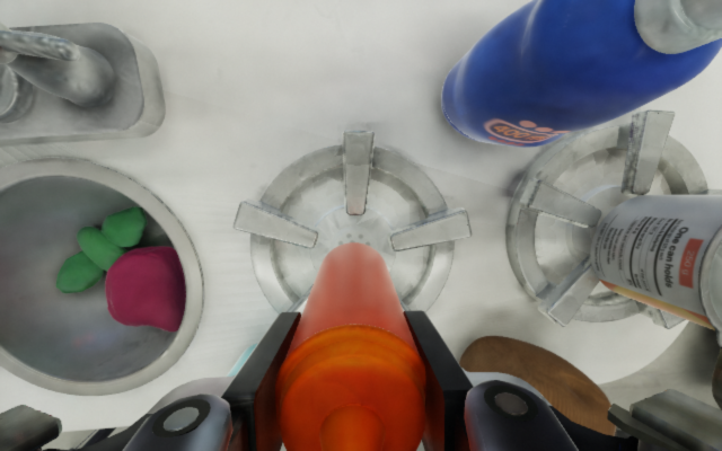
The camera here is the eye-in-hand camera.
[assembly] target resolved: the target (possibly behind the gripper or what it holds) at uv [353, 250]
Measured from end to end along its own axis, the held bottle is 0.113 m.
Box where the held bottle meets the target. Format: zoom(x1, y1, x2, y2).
zoom(240, 111, 580, 451)
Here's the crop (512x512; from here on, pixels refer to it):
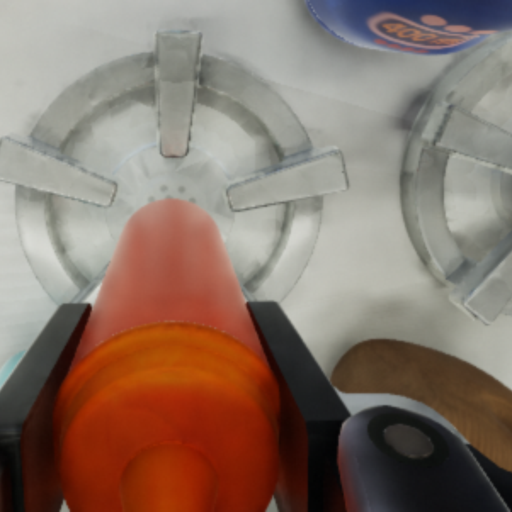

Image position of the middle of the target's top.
(170, 210)

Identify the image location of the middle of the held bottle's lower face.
(170, 248)

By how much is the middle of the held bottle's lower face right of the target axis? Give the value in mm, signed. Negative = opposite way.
-0.4

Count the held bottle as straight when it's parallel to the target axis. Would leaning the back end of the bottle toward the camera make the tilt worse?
Yes

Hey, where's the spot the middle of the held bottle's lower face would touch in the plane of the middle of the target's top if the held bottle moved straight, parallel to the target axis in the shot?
(170, 222)

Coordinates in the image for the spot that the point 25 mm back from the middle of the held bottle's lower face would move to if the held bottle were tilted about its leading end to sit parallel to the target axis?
(171, 277)

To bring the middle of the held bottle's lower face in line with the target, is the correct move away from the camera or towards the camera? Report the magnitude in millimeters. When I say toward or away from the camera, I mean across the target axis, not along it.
5.0 mm towards

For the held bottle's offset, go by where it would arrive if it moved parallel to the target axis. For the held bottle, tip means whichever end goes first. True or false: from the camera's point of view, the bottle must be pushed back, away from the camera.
False

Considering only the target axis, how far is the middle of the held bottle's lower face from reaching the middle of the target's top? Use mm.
Hard to tell when looking along the axis: roughly 20 to 38 mm. A side view would help.
